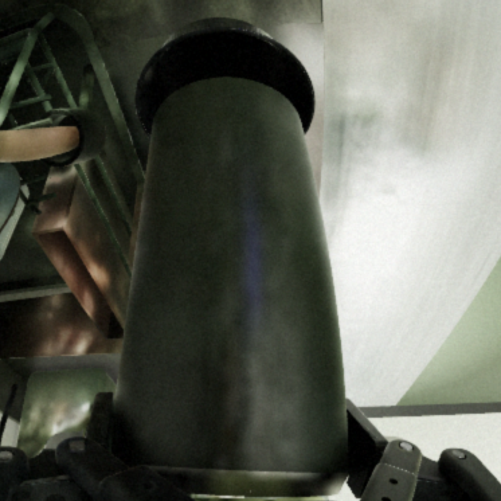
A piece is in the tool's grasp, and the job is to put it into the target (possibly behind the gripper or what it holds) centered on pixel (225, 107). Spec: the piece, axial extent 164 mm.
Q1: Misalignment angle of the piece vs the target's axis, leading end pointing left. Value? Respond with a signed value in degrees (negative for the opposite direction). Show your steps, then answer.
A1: Leading end at [227, 132]
50 mm back along its center line: [231, 216]
If it were straight, that would be at [234, 202]
The difference has a component of 3.3 px left
At about 2.44 px/mm, that's 3.3 / 2.44 = 1.4 mm
Its rear end leans asin(1.4 / 50) = 2° that way, so its leading end points right
Answer: -2
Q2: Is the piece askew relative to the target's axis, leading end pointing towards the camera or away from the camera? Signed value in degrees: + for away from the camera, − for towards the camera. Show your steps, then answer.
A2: If it were straight, the piece would be seen about 35° from end-on
It's seen about 45° from end-on
Its rear end leans 45 - 35 = 10° away from the camera, so its leading end points towards the camera
Answer: -10
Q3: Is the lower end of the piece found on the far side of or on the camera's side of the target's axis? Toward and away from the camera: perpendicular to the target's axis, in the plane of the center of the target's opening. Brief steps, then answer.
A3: Leading end at [227, 132], target at [225, 107]
Gap along the axis ≈ 9.4 mm
Pushed straight in, it lands at [226, 122]
Its miss has a component of 14.9 px away from the camera
Scale that way ≈ 1.66 px/mm
Offset = 14.9 / 1.66 = 9.0 mm
Answer: far side
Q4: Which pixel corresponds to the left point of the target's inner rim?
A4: [141, 116]
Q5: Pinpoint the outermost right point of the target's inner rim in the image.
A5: [310, 105]
